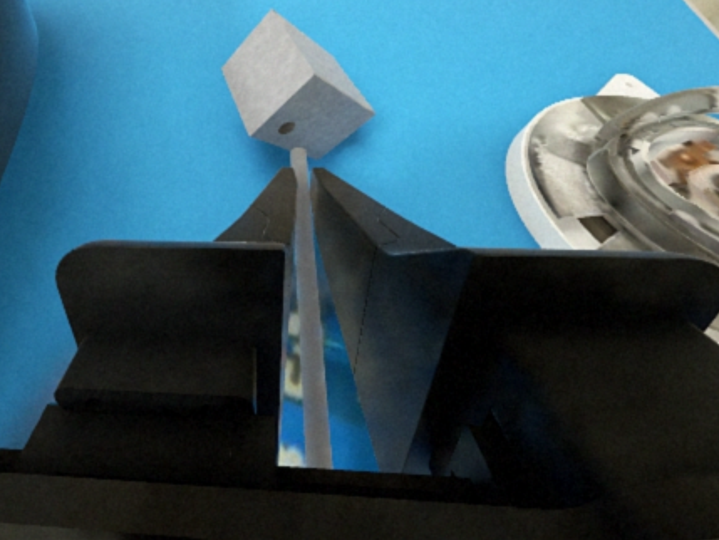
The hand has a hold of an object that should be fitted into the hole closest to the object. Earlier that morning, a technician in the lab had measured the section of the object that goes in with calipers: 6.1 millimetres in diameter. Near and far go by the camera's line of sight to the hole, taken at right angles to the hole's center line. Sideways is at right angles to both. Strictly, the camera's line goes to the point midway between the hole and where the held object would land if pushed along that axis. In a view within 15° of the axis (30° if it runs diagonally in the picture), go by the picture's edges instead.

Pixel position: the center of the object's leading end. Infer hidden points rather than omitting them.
[298, 151]

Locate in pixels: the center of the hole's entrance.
[286, 128]

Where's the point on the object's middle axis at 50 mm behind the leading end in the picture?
[308, 293]

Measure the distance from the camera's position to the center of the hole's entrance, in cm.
12.7 cm

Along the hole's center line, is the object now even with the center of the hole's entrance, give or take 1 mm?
No

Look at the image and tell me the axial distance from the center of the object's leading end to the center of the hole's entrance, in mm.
8.9 mm

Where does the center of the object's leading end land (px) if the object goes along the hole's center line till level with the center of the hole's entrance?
[289, 133]

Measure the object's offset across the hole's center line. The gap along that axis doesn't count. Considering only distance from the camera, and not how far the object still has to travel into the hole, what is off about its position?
It is too far from the camera

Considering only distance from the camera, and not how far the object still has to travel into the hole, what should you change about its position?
Move it closer to the camera

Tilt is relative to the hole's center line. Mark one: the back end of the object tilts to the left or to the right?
left
